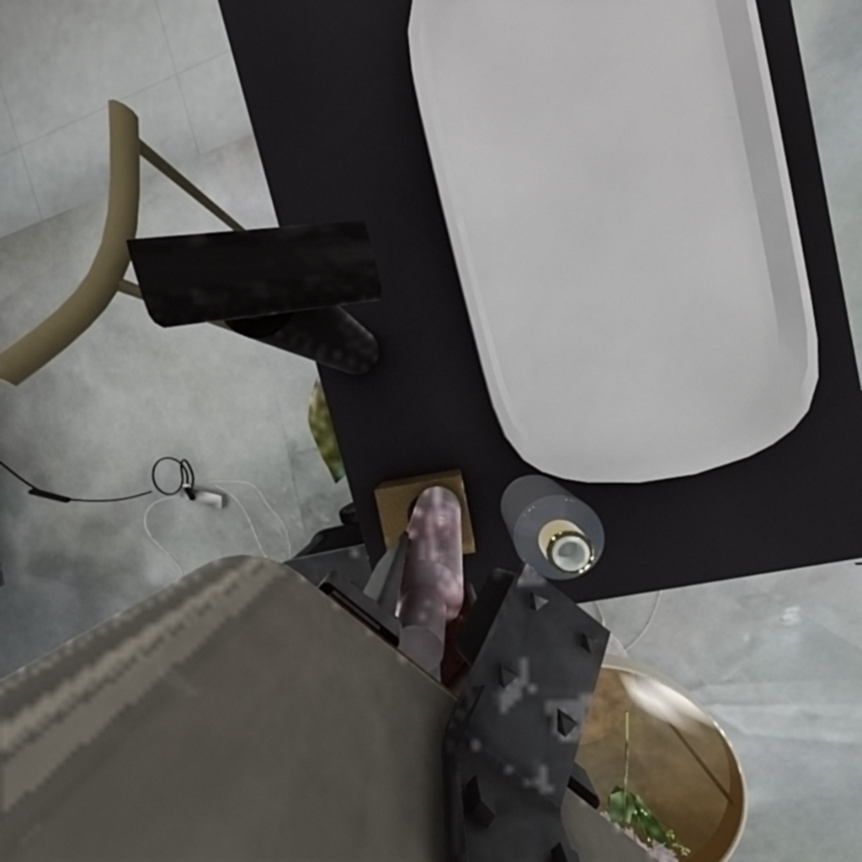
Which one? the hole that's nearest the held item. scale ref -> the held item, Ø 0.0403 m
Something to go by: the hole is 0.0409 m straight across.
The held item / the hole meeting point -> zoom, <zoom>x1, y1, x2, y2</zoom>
<zoom>320, 440, 520, 640</zoom>
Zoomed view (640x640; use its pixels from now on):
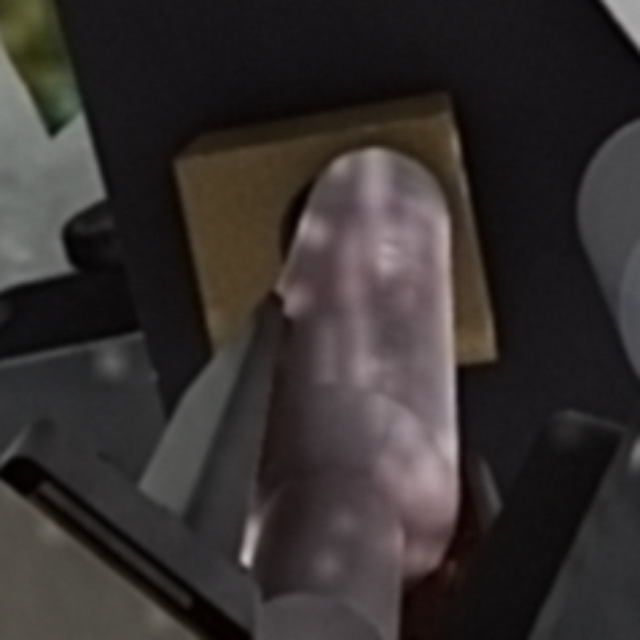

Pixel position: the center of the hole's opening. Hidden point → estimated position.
(352, 242)

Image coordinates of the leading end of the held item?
(377, 216)

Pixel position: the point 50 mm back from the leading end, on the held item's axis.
(364, 303)

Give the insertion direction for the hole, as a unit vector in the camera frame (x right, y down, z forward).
[0.10, -0.07, 0.99]

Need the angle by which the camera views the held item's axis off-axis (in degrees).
23.3°

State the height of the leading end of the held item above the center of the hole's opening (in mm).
5.4 mm

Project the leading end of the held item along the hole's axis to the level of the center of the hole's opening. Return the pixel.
(378, 209)

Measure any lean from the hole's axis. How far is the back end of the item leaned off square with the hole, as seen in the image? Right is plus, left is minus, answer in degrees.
1.6°

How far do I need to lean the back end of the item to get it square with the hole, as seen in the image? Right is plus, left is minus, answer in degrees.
-1.6°

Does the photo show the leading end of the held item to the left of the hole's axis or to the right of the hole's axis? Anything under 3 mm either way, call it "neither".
Right

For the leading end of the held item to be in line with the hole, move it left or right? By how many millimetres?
Left, 5.1 mm

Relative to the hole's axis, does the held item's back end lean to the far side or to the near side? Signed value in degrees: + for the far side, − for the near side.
2.9

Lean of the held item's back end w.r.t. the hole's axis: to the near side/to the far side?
Far side

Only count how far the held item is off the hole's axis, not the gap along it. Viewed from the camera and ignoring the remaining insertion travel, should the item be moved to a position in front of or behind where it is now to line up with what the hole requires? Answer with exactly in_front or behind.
behind

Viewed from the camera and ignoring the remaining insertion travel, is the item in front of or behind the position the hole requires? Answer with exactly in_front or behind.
in_front
